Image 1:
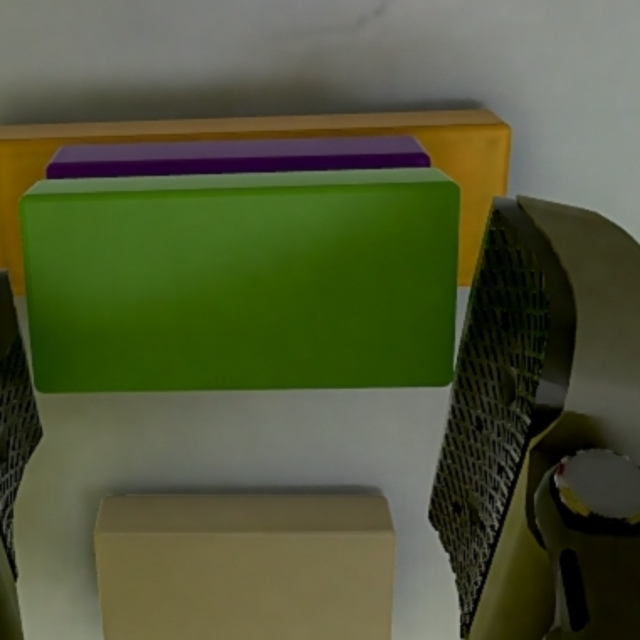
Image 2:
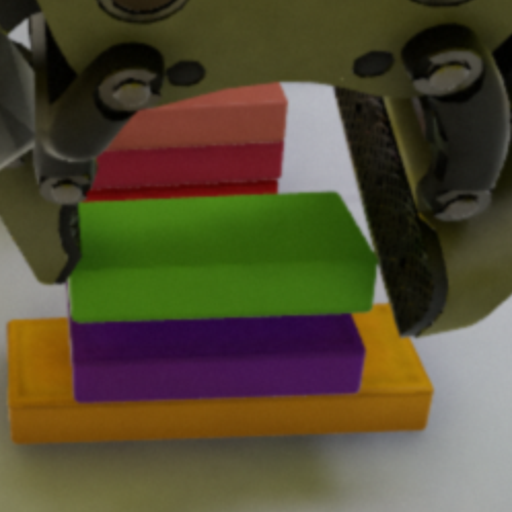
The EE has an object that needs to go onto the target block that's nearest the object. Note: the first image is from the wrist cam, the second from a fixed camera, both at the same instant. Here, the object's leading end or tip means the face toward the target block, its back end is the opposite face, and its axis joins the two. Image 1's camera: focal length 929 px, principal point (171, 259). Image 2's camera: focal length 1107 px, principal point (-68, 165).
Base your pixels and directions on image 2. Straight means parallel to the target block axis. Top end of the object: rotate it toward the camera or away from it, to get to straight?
Toward

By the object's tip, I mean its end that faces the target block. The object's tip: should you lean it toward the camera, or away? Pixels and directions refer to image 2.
away

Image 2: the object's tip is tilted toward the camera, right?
yes
